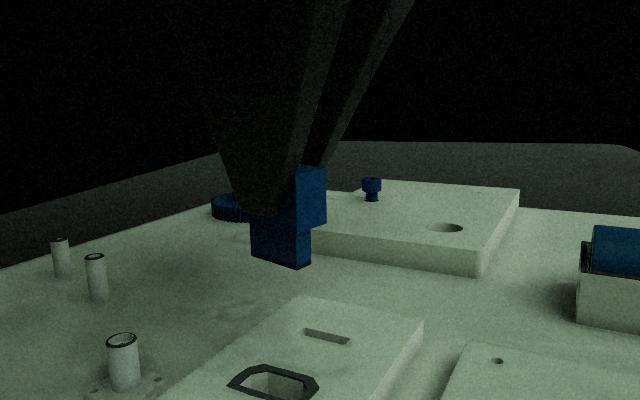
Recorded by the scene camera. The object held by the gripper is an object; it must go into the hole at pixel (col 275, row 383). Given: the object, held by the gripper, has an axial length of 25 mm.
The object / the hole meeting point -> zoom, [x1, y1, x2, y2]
[80, 80, 400, 400]
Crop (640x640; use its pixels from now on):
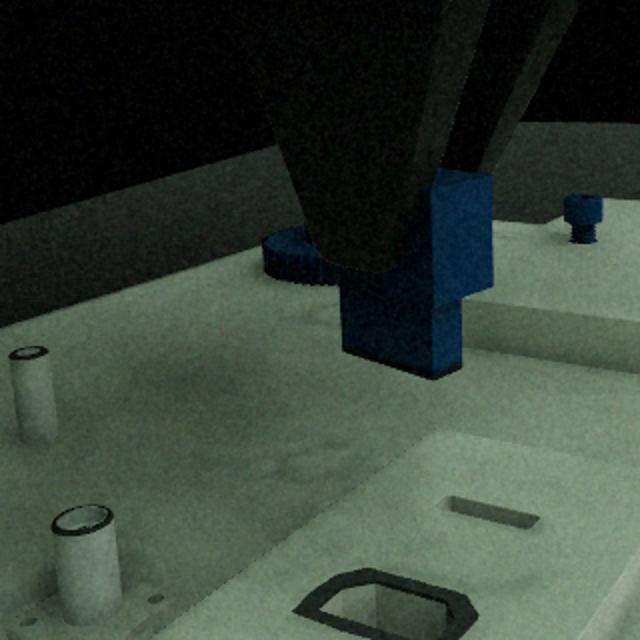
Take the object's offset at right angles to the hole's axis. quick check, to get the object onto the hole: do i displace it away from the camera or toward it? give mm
toward the camera, 9.8 mm
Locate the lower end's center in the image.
(409, 356)
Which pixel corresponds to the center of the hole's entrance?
(390, 607)
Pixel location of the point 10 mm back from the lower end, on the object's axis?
(406, 286)
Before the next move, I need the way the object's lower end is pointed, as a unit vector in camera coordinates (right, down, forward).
[0.02, 0.97, 0.24]
